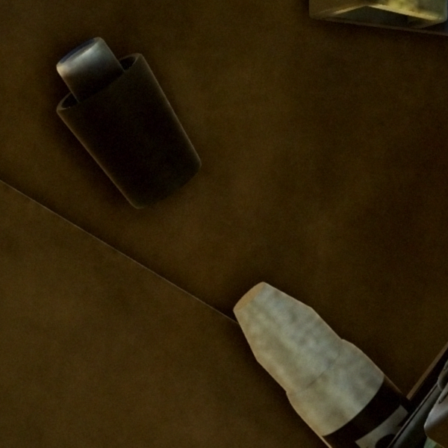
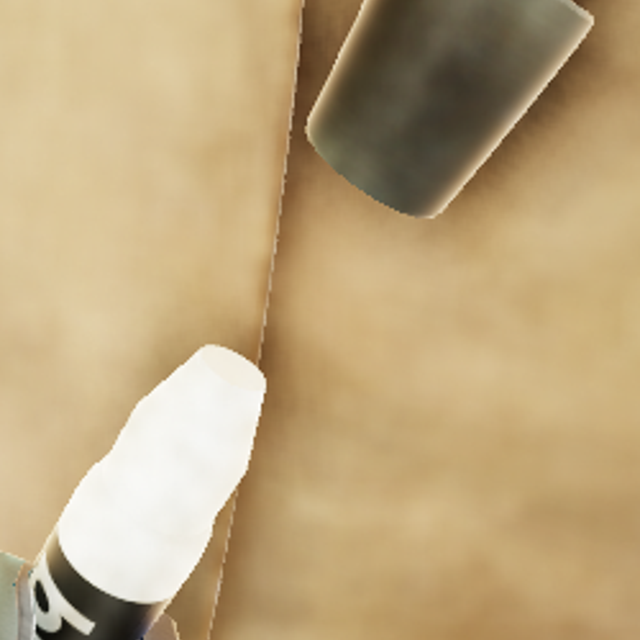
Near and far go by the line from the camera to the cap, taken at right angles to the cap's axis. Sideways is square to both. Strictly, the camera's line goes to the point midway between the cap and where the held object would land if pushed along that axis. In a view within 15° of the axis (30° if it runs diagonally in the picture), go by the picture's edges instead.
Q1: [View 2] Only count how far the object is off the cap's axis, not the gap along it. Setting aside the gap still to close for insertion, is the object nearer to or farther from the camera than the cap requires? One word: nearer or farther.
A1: nearer
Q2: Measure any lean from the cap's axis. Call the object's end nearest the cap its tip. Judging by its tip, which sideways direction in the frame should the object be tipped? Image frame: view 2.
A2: Right
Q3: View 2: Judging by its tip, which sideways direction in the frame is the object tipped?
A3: Left
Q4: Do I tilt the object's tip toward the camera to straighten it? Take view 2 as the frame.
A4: Yes.
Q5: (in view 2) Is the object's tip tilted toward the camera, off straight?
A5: No.
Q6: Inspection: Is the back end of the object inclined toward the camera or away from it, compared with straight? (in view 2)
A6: The back end is inclined 9.9° toward the camera.
